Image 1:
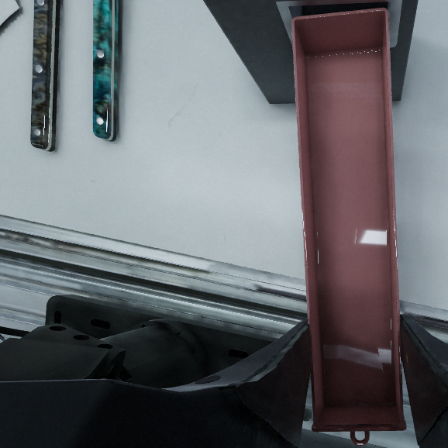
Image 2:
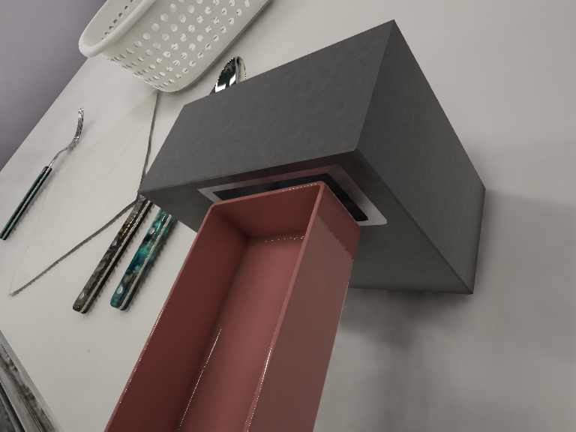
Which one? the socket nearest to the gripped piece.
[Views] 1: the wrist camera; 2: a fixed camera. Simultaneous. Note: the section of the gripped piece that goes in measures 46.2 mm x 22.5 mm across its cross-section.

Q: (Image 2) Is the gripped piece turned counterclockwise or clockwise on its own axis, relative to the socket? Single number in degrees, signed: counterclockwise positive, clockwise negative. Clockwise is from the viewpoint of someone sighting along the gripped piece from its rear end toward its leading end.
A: -1
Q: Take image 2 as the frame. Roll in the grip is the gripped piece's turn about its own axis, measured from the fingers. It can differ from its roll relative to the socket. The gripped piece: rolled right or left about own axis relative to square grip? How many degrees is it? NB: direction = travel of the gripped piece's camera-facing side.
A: left, 1 degree
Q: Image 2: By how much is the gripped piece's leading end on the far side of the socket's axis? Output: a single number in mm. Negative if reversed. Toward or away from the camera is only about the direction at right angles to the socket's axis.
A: 0
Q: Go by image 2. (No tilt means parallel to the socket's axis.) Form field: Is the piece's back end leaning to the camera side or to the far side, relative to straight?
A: The back end leans 5° to the camera side.
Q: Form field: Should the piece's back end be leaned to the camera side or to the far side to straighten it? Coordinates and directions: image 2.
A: The back end should be leaned 5° to the far side.
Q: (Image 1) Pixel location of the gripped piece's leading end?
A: (341, 33)
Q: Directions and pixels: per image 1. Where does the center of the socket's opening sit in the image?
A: (341, 26)
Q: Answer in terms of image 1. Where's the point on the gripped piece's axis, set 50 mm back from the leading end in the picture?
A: (346, 133)
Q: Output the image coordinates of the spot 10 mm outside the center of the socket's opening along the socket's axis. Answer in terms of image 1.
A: (341, 48)
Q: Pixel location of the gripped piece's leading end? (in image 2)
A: (283, 213)
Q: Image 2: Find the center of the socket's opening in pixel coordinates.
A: (286, 205)
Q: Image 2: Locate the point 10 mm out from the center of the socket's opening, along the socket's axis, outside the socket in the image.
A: (276, 232)
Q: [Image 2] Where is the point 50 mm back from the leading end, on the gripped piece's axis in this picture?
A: (226, 372)
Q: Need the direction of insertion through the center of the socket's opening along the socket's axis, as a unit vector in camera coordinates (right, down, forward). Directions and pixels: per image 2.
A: [0.30, -0.85, 0.43]
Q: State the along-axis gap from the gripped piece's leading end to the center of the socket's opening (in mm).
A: 3 mm
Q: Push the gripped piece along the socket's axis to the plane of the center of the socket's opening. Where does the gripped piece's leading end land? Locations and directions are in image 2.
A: (286, 205)
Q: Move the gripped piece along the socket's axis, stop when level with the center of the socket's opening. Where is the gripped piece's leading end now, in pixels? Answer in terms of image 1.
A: (341, 26)
